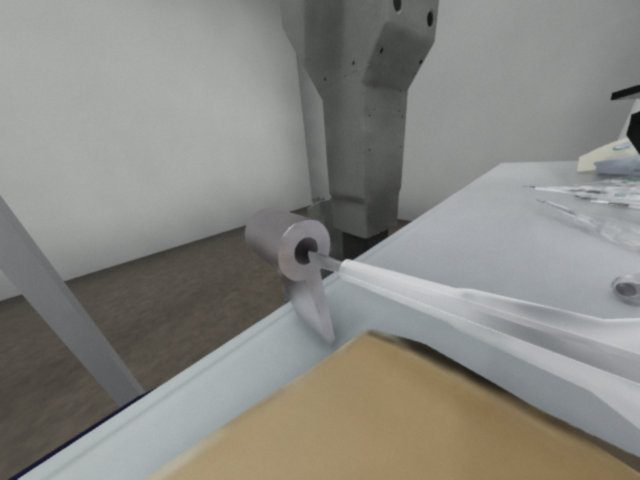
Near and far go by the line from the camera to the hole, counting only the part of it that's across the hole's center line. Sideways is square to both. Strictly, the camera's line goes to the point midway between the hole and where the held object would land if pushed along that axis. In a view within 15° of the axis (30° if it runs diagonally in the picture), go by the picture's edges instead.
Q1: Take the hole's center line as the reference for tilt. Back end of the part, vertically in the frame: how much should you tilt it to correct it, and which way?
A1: 6.1°, down
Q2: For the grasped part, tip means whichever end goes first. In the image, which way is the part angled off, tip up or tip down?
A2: Tip down
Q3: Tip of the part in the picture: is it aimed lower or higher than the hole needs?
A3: lower
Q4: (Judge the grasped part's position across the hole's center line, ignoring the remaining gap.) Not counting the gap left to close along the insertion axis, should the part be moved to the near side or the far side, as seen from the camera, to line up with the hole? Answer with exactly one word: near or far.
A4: far
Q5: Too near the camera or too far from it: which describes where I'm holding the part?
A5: Too near the camera.
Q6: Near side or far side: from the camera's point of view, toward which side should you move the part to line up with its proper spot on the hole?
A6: Far side
